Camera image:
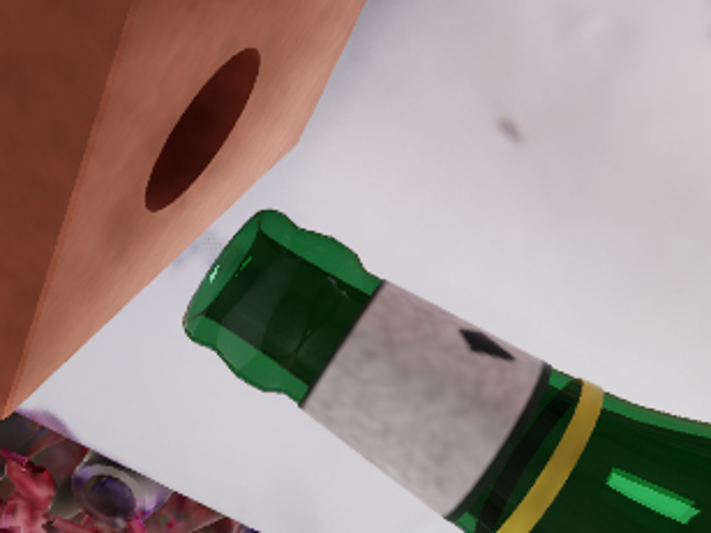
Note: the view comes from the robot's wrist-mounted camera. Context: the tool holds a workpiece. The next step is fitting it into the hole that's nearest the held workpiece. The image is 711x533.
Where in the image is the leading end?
[224, 268]
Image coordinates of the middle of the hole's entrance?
[204, 130]
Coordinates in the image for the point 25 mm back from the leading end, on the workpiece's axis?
[351, 348]
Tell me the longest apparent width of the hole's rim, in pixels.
194
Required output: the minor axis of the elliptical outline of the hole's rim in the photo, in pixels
50
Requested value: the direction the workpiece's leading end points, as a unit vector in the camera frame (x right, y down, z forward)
[-0.82, -0.54, -0.18]
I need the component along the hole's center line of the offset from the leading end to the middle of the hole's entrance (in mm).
17.8
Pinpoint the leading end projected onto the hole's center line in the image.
[291, 187]
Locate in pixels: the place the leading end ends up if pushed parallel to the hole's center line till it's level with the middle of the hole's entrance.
[130, 208]
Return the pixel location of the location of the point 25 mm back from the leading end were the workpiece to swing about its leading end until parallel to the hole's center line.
[351, 347]
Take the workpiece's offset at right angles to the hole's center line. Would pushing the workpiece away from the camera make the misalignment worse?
No
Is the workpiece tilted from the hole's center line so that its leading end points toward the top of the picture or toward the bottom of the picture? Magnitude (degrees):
0 degrees
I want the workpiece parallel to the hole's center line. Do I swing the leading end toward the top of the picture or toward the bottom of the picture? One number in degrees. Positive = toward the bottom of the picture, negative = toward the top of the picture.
0
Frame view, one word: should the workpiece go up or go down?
up
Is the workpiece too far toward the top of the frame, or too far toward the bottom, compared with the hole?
Too far toward the bottom
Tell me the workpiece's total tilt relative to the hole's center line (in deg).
0
